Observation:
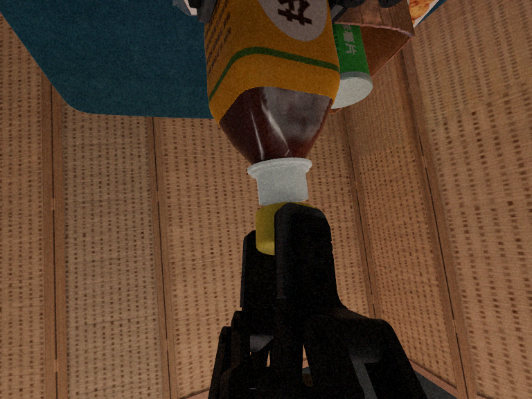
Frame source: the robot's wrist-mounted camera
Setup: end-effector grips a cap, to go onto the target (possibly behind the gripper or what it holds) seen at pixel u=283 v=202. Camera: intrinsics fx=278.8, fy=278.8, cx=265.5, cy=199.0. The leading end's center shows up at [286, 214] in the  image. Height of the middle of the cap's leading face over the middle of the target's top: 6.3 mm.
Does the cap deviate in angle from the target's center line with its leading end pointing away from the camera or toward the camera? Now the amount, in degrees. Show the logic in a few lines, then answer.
If it were straight, the cap would be seen about 87° from end-on
It's seen about 69° from end-on
Its tail end leans 87 - 69 = 18° toward the camera, so its leading end points away from the camera
So: Away, 18°

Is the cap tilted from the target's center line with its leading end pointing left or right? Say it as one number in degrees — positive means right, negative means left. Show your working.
Leading end at [286, 214]
10 mm back along its center line: [287, 233]
If it were straight, that would be at [288, 234]
The difference has a component of 1.0 px left
At about 2.05 px/mm, that's 1.0 / 2.05 = 0.5 mm
Its tail end leans asin(0.5 / 10) = 3° that way, so its leading end points right
So: 3

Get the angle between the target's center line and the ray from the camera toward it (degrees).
84°

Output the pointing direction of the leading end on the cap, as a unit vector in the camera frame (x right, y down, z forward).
[-0.03, -0.91, 0.42]

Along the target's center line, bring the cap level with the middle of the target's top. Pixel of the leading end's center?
[284, 201]
